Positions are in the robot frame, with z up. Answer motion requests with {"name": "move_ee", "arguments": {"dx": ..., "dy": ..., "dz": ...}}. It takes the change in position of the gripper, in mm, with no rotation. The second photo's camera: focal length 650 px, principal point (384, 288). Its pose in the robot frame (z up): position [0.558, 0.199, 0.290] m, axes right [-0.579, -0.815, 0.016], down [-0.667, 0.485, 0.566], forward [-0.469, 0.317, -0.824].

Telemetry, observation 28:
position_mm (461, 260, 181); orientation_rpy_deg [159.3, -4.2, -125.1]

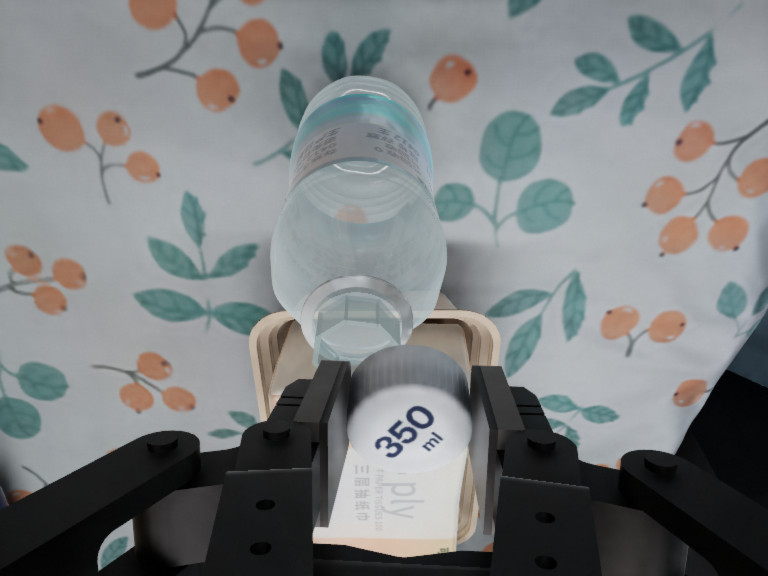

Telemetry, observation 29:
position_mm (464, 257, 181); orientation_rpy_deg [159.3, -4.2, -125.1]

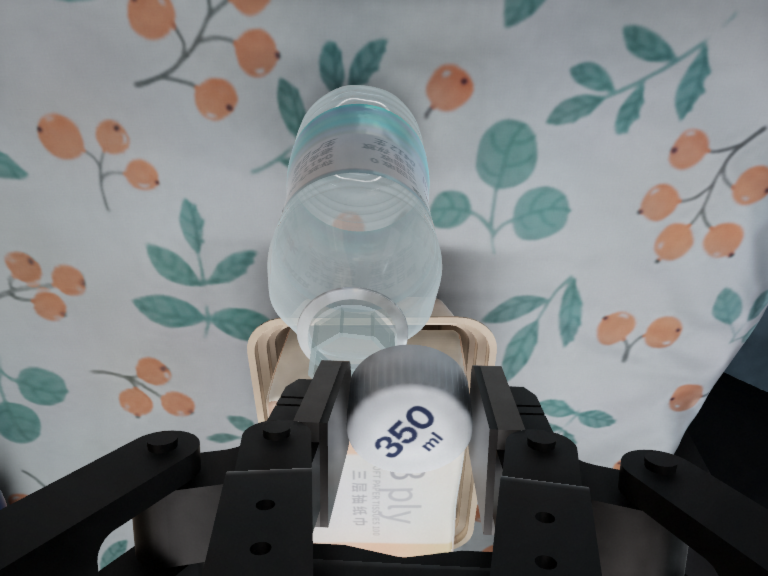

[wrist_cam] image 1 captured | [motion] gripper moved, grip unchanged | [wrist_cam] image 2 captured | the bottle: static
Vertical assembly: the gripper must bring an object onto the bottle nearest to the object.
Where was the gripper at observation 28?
(461, 260, 181)
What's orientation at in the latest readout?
[159.3, -4.2, -125.1]
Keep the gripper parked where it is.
{"name": "move_ee", "arguments": {"dx": 0, "dy": 0, "dz": 0}}
